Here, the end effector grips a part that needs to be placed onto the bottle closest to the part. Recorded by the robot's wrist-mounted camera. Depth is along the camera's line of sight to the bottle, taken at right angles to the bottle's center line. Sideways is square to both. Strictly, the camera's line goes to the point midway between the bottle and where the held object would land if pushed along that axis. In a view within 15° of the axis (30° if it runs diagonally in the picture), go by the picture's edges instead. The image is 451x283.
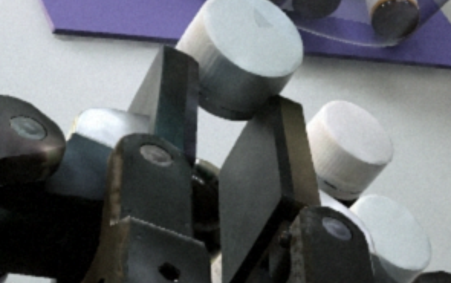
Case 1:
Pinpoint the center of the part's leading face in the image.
(222,76)

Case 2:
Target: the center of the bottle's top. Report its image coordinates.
(204,186)

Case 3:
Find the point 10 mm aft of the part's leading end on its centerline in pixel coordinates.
(245,44)

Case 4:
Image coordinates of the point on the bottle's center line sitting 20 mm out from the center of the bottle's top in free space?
(251,125)

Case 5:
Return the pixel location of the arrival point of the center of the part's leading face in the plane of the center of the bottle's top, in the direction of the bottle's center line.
(160,164)

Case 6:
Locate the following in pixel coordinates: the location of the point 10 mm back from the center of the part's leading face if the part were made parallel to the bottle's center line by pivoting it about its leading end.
(248,40)

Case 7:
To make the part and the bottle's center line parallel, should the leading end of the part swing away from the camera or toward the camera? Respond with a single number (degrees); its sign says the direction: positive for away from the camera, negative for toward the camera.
-9

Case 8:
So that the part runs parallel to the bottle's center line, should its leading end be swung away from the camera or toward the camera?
toward

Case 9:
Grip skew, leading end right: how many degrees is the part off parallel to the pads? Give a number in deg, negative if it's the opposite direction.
-1

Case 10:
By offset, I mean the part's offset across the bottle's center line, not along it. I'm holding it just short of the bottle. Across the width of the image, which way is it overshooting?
To the left.

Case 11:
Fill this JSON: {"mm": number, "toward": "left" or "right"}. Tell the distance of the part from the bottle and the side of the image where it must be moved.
{"mm": 10.4, "toward": "right"}
